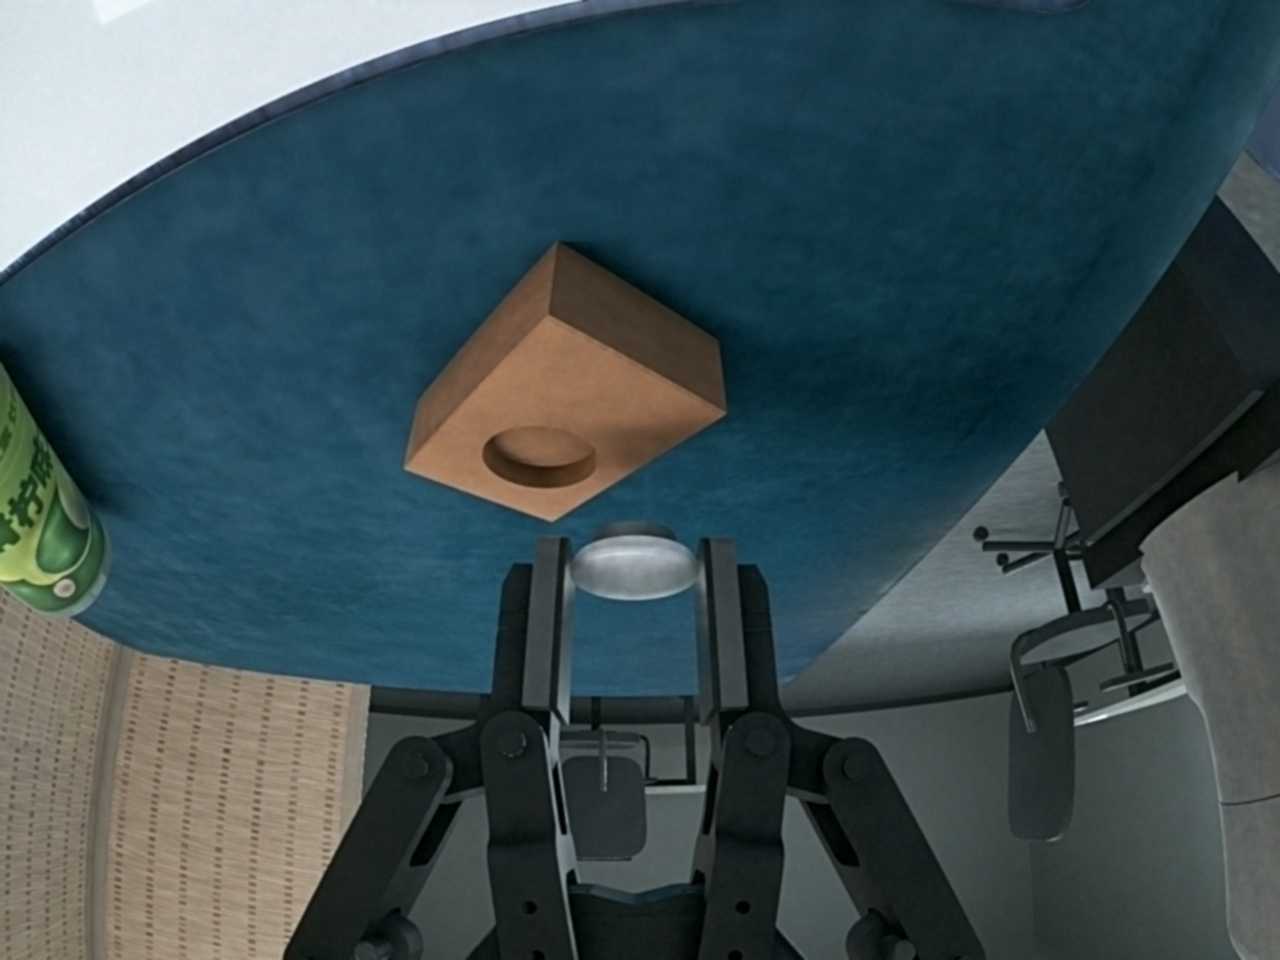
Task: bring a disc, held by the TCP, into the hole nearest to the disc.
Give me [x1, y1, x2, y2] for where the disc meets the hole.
[390, 310, 910, 830]
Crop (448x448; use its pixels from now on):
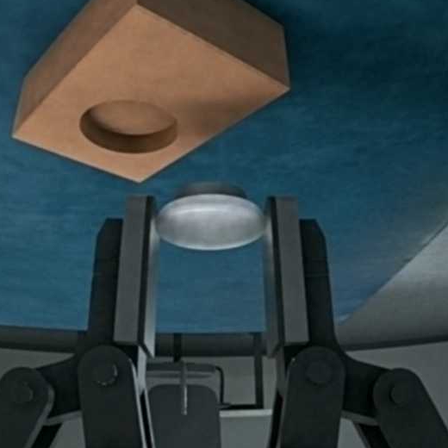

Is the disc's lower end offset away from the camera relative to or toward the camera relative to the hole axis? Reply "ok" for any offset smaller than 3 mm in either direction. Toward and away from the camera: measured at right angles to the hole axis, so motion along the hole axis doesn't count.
toward

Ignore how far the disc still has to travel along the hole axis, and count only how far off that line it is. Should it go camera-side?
No.

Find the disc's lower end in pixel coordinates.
(210, 198)

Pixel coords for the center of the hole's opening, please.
(129, 128)

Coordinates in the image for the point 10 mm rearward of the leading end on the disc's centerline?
(210, 234)

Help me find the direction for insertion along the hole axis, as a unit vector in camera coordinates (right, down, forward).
[-0.01, -0.86, 0.50]

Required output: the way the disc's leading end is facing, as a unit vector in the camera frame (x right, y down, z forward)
[-0.01, -0.86, 0.51]

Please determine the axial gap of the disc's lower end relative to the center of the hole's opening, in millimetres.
25.2 mm

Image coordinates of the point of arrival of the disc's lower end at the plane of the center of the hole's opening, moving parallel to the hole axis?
(209, 117)
